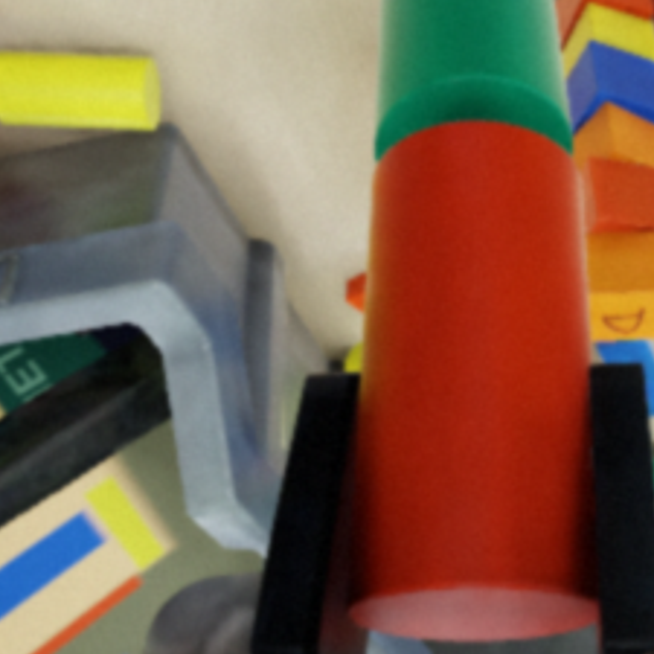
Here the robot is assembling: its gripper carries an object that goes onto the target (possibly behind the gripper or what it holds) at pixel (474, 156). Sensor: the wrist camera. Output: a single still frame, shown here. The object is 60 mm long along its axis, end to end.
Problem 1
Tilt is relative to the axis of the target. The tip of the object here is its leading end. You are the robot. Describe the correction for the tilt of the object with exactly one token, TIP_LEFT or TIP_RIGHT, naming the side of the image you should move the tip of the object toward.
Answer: TIP_LEFT
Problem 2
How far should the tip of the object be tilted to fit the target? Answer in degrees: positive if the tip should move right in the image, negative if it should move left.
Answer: -2.6°
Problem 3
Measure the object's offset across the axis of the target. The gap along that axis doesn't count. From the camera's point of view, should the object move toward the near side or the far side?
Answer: Toward the far side.
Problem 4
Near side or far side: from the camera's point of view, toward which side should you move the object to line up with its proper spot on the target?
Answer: Far side
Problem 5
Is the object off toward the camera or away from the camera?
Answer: toward the camera
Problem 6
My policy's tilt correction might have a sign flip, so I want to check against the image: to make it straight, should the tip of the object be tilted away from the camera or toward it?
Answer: The tip should be tilted away from the camera.
